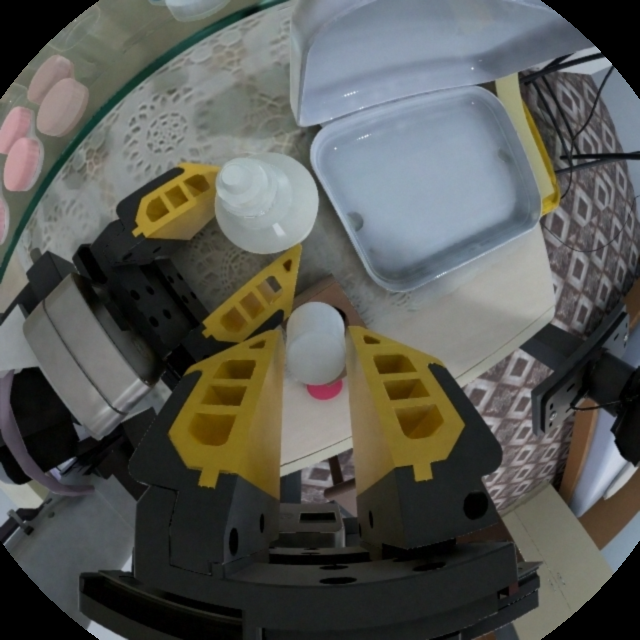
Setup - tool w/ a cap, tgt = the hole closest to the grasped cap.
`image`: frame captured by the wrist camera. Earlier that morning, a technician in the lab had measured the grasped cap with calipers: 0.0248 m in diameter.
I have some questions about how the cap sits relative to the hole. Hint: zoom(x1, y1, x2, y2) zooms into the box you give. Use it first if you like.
zoom(250, 260, 400, 410)
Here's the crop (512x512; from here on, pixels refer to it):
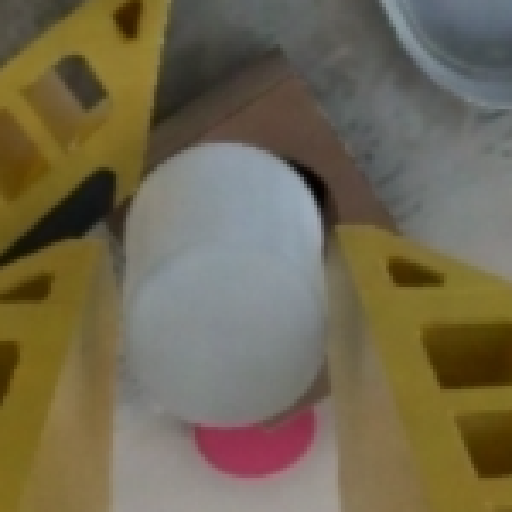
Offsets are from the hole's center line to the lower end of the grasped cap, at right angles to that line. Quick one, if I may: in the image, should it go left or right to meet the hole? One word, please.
right
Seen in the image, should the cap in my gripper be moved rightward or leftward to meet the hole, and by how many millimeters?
Rightward, 7 mm
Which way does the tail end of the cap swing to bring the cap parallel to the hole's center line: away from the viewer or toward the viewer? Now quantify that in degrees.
Away, 1°
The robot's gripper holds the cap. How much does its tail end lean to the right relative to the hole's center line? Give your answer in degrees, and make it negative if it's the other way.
-1
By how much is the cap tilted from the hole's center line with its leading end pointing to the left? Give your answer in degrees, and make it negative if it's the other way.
-1
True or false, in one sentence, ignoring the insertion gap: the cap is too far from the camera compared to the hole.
False, it is not too far from the camera.
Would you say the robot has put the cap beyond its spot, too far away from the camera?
No
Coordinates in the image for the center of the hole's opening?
(266, 227)
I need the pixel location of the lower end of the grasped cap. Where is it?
(223, 238)
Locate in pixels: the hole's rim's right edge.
(339, 215)
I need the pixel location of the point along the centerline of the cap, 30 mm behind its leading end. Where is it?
(225, 341)
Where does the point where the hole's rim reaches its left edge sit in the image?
(194, 239)
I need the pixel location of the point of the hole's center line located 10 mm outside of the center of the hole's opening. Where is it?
(271, 247)
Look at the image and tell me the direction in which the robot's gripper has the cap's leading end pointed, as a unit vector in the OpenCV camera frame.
[-0.02, -0.29, 0.96]
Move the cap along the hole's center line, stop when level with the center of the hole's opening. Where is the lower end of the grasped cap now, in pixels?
(216, 155)
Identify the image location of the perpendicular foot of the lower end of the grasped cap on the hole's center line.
(289, 330)
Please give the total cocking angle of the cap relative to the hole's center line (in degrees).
2°
